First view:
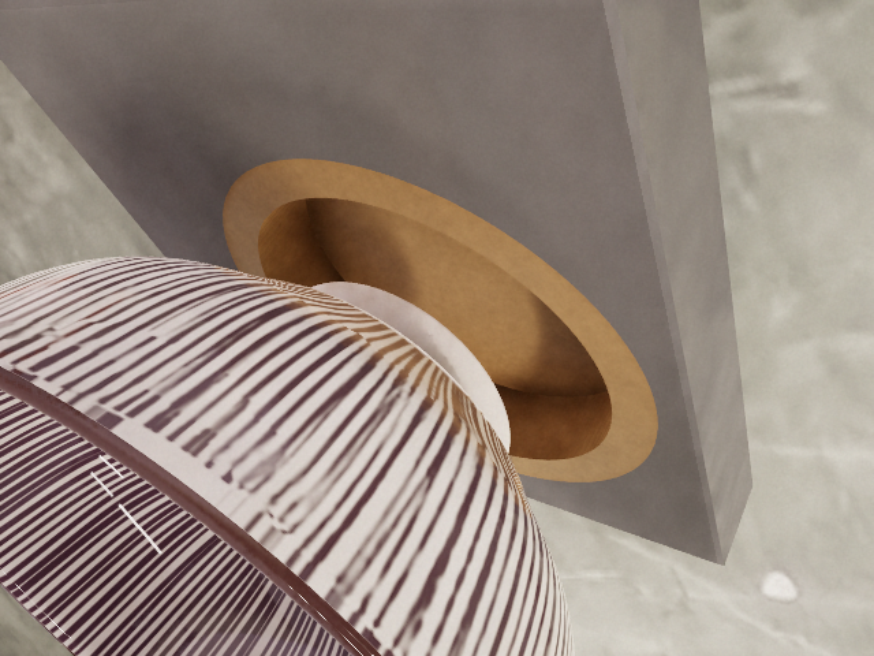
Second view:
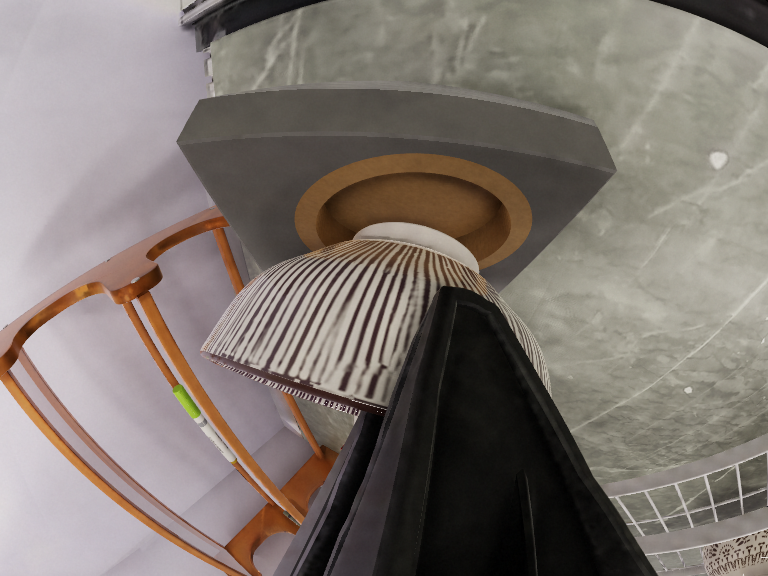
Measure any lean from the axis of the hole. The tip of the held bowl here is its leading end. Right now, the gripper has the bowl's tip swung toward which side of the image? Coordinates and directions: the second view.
Right
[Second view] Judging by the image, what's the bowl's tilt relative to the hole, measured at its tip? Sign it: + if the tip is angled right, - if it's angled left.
13°
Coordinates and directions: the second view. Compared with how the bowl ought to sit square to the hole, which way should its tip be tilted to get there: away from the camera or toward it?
Toward it
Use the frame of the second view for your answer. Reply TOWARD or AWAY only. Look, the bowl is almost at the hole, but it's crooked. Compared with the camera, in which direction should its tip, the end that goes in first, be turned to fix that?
TOWARD
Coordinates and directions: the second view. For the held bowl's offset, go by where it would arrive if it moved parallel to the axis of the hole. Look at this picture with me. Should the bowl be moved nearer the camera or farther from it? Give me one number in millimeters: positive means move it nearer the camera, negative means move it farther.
+1.1 mm
